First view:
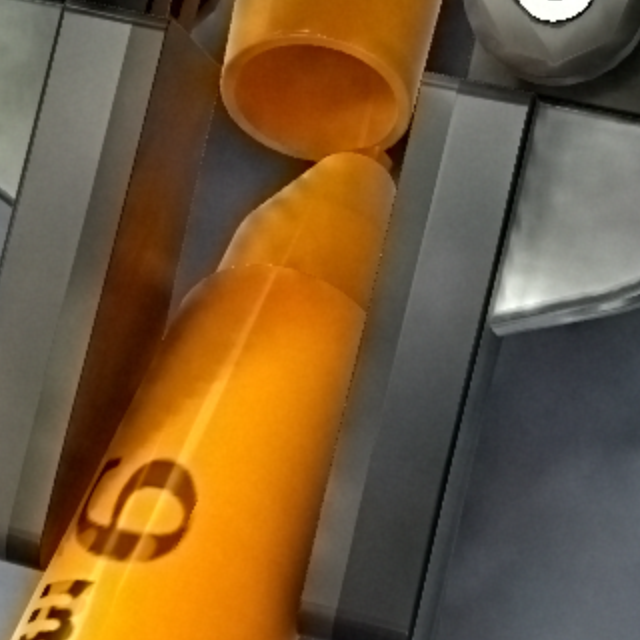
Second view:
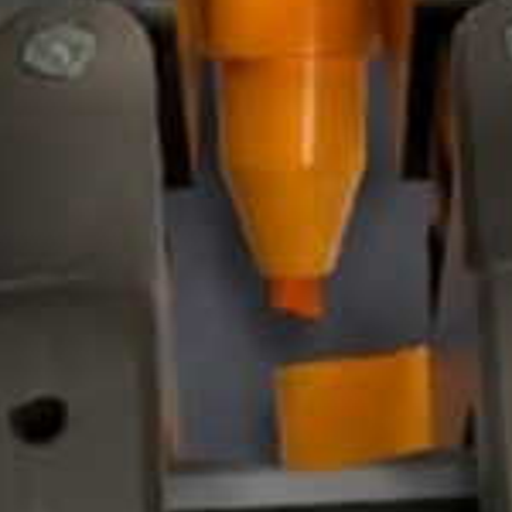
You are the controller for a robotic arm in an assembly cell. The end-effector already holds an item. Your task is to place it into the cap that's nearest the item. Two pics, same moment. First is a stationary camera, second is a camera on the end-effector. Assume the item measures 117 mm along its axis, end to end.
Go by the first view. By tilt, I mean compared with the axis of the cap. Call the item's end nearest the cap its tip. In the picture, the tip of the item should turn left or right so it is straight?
left

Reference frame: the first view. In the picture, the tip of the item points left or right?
right

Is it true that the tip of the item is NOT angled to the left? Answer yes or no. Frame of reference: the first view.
yes

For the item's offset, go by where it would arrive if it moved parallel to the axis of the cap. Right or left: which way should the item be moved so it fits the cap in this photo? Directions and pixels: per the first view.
left

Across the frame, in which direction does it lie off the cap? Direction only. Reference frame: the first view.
right

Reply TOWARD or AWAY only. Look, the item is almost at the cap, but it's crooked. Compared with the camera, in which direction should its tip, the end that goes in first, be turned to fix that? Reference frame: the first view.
TOWARD

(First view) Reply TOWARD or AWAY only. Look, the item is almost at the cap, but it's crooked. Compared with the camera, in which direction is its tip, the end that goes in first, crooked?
AWAY

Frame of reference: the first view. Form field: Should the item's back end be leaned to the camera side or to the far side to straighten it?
The back end should be leaned 12° to the far side.
